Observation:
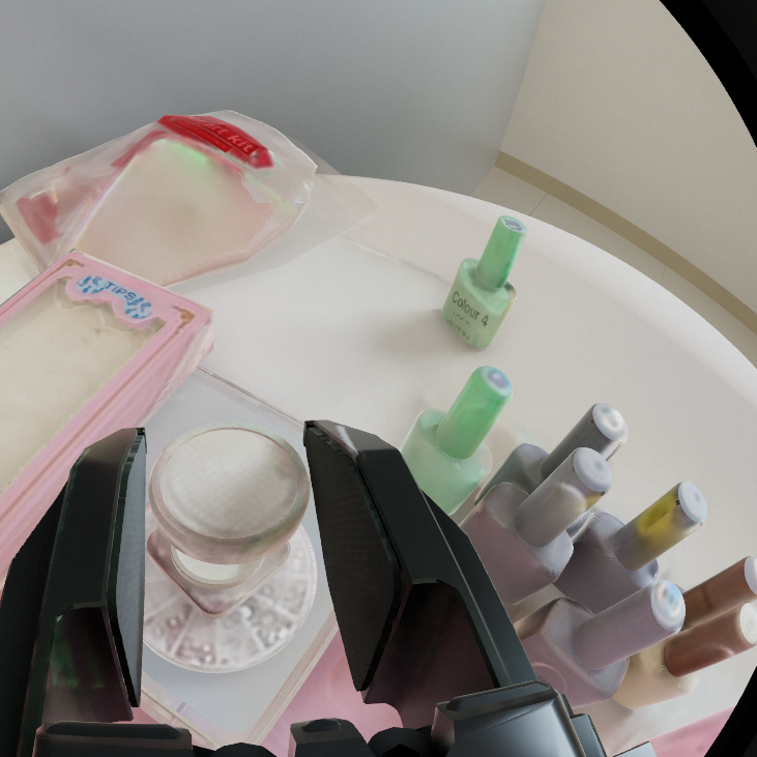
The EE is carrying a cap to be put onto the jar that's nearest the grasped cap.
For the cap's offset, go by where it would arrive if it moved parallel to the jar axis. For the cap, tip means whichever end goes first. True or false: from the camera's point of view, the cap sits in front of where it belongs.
True

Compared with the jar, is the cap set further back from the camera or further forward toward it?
Further forward

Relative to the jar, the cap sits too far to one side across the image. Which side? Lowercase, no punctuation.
right

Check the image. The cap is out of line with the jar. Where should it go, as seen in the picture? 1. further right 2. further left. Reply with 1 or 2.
2

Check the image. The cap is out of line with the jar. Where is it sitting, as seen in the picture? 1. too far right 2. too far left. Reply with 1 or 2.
1

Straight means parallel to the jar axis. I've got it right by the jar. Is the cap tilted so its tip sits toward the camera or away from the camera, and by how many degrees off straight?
Tip toward the camera, 5°

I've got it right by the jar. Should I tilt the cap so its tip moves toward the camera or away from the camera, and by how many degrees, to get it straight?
Tip away from the camera, 5°

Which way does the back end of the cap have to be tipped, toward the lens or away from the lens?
Toward the lens
